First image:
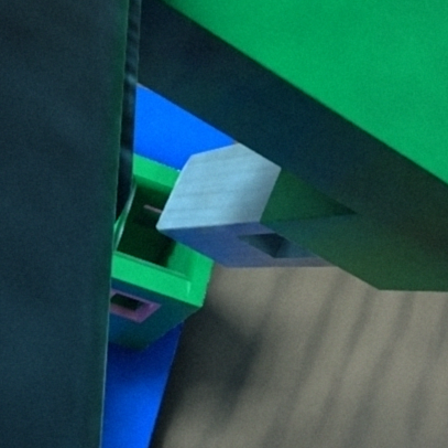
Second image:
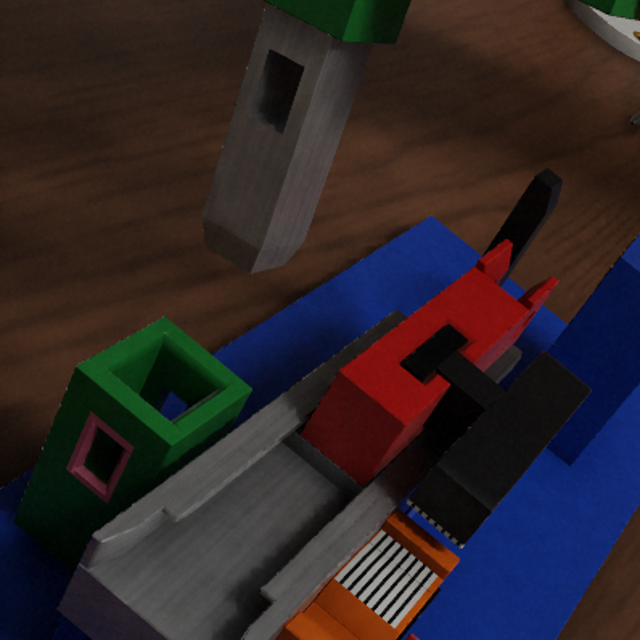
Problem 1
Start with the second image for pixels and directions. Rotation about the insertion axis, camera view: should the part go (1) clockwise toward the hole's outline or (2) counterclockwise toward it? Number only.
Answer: 2

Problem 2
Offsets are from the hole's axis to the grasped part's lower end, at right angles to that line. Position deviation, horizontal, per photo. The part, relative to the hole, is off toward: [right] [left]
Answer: Right

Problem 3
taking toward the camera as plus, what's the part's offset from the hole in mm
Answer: -6.2 mm

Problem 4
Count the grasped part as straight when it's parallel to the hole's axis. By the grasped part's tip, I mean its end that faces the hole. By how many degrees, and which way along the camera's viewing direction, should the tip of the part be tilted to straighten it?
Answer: 14° away from the camera

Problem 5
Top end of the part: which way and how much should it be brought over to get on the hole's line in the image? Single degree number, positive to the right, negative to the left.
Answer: 7°

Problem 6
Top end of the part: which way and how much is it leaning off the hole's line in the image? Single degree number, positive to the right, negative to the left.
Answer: -7°

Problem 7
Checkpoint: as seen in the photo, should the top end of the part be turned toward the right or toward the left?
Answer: right
